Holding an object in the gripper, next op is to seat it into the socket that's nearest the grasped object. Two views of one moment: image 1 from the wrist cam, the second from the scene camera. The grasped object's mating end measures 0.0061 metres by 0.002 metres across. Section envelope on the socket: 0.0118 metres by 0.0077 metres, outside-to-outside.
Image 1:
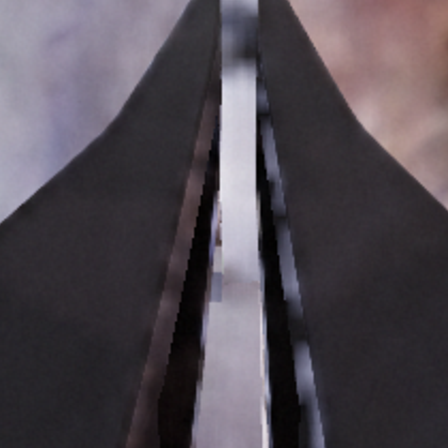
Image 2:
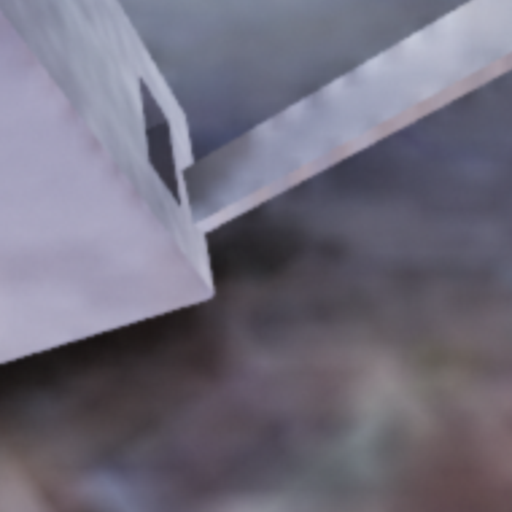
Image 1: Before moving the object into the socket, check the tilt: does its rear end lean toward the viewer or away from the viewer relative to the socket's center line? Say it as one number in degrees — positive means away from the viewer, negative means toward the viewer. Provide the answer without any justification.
-13.4
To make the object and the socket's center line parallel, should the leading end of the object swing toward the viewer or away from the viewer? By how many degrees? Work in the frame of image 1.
Toward, 13.4°
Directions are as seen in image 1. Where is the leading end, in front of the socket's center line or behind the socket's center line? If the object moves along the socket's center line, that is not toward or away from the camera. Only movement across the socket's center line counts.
In front
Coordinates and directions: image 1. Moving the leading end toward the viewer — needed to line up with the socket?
No
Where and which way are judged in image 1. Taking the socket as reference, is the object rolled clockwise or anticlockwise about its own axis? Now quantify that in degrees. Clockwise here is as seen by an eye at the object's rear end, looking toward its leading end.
Anticlockwise, 6.4°
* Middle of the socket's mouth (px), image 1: (185, 285)
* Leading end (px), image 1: (241, 277)
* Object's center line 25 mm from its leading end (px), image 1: (243, 184)
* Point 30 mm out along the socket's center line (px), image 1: (181, 143)
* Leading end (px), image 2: (193, 201)
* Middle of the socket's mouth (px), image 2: (159, 139)
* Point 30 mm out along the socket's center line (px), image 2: (472, 22)
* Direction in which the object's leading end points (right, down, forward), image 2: [-0.80, 0.40, 0.45]
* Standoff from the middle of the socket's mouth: 0.26 cm
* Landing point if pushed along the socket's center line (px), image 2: (167, 210)
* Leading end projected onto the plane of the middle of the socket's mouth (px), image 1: (241, 288)
